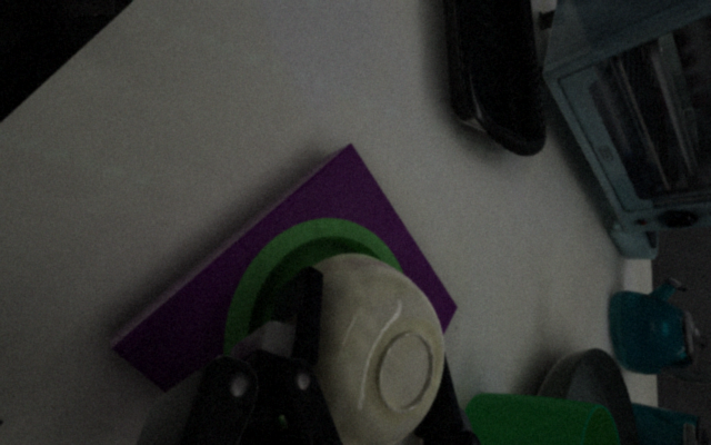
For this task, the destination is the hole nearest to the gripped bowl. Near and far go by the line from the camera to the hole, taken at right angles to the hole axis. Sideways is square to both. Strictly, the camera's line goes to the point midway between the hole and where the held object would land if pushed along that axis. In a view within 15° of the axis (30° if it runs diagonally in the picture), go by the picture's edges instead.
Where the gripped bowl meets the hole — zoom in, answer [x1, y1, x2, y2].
[150, 115, 480, 445]
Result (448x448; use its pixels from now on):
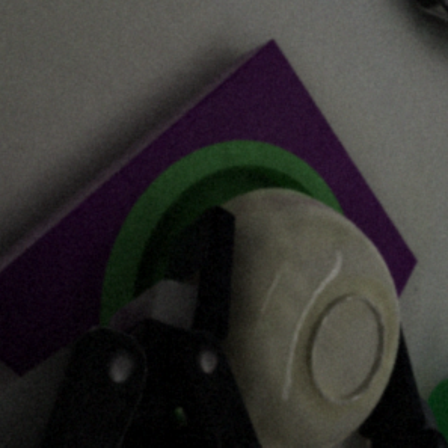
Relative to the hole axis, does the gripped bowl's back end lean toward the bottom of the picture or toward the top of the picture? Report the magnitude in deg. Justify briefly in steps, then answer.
Leading end at (271, 309)
30 mm back along its center line: (332, 337)
If it were straight, that would be at (335, 326)
The difference has a component of 11.8 px toward the bottom of the picture
At about 3.81 px/mm, that's 11.8 / 3.81 = 3.1 mm
Its back end leans asin(3.1 / 30) = 6° that way, so its leading end points toward the top of the picture
So: Down, 6°
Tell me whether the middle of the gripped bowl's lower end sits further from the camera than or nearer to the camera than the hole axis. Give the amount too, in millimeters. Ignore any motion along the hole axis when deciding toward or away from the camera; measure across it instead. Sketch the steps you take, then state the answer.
Leading end at (271, 309), hole at (256, 289)
Gap along the axis ≈ 5.6 mm
Pushed straight in, it lands at (261, 306)
Its miss has a component of 9.3 px further from the camera
Scale that way ≈ 2.3 px/mm
Offset = 9.3 / 2.3 = 4.0 mm
So: Further, 4.0 mm
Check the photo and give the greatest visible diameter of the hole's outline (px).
267 px
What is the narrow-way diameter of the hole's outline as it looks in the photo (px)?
207 px
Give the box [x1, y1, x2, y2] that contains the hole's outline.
[132, 165, 342, 430]
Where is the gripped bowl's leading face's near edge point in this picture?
(162, 283)
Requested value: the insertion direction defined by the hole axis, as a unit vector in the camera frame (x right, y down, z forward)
[-0.62, 0.13, 0.77]
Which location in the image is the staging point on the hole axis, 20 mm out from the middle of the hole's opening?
(293, 298)
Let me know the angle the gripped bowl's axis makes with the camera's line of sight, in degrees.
39°
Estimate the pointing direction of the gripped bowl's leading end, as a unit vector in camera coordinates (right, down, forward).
[-0.59, 0.03, 0.81]
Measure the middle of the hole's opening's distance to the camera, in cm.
15.8 cm
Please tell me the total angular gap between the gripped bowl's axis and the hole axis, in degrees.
6°
